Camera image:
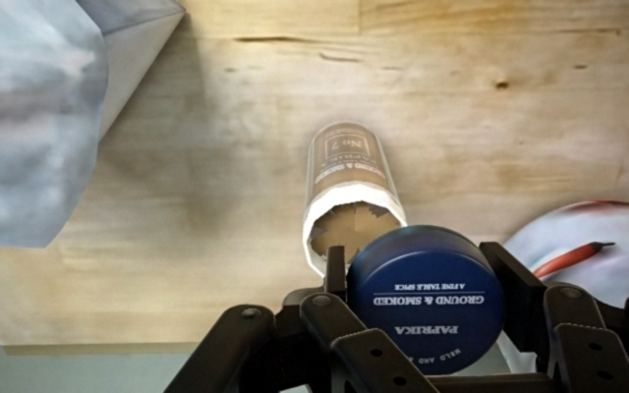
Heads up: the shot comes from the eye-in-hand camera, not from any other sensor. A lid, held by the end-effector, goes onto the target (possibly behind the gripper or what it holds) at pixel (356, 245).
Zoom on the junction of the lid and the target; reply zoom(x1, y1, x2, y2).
zoom(210, 23, 580, 393)
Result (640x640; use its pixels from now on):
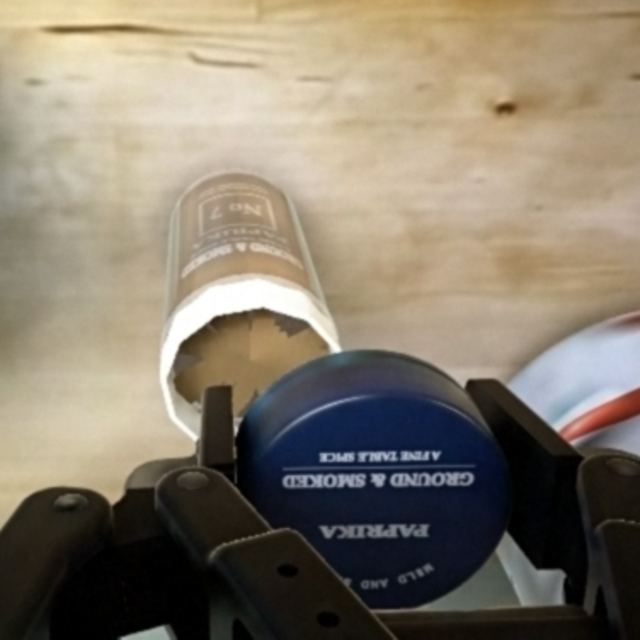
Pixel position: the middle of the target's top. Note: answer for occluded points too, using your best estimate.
(253, 384)
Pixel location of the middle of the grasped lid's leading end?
(357, 463)
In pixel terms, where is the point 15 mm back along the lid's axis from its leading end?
(373, 509)
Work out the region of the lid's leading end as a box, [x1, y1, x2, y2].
[231, 349, 487, 564]
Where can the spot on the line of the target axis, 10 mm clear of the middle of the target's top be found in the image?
(257, 407)
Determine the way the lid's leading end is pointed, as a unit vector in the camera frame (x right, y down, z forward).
[0.02, -0.37, 0.93]
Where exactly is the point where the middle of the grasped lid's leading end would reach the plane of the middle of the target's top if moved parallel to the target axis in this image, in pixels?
(328, 371)
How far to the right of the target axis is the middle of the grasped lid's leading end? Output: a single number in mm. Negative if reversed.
18.5
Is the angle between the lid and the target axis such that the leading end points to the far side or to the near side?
far side
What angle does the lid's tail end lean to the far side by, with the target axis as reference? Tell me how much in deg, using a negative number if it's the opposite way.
-5
